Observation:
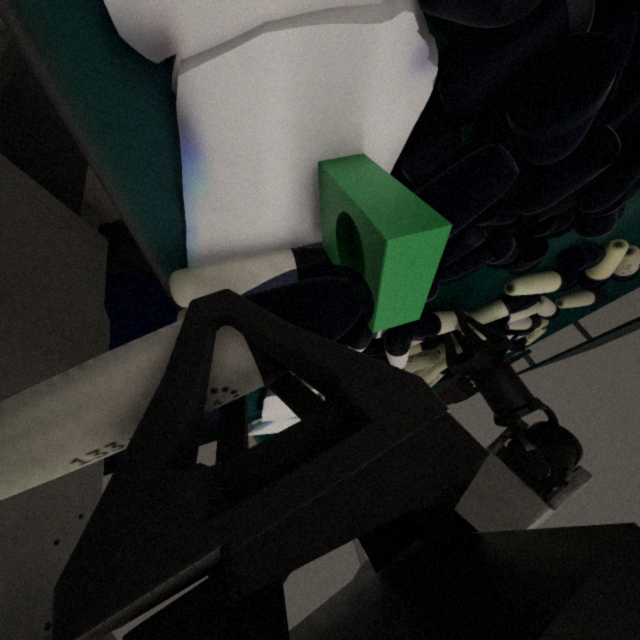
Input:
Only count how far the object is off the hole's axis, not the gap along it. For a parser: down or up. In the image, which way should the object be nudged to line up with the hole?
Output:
up
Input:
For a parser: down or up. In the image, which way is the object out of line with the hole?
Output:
down
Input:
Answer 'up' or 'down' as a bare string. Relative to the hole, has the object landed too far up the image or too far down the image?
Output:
down
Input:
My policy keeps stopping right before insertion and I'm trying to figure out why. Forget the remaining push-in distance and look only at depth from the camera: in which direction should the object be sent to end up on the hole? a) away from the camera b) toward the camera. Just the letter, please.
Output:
a
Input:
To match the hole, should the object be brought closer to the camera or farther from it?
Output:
Farther
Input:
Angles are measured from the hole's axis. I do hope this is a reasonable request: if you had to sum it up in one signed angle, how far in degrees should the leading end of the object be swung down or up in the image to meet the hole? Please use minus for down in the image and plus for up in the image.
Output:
-6.9°
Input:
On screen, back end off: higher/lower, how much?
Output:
Lower, 6.9°
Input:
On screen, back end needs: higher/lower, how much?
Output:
Higher, 6.9°
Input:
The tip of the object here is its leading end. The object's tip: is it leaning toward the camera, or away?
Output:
away
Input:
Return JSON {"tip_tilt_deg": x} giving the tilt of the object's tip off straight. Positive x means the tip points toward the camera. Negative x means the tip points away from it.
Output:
{"tip_tilt_deg": -10.8}
